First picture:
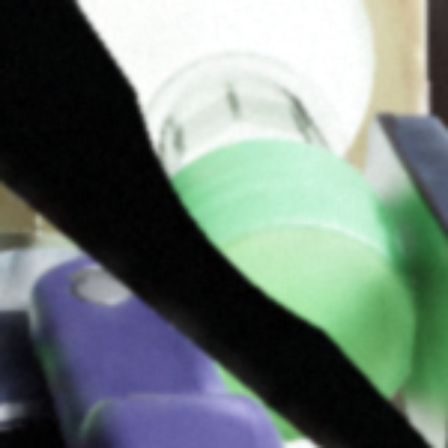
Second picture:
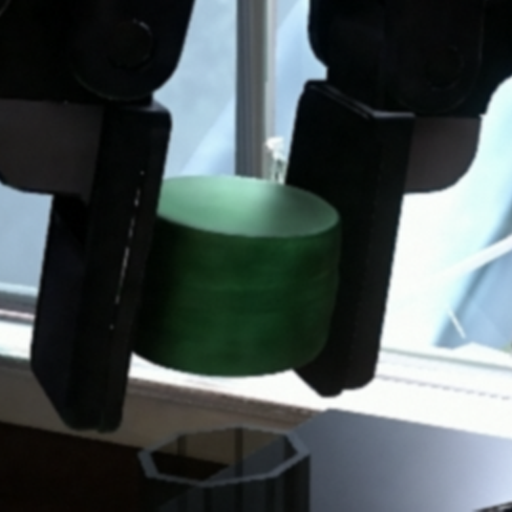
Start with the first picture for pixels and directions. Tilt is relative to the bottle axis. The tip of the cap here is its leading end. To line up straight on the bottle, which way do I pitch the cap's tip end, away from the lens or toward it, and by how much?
Away from the lens, 10°

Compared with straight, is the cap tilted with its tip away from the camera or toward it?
It's tilted with its tip toward the camera.
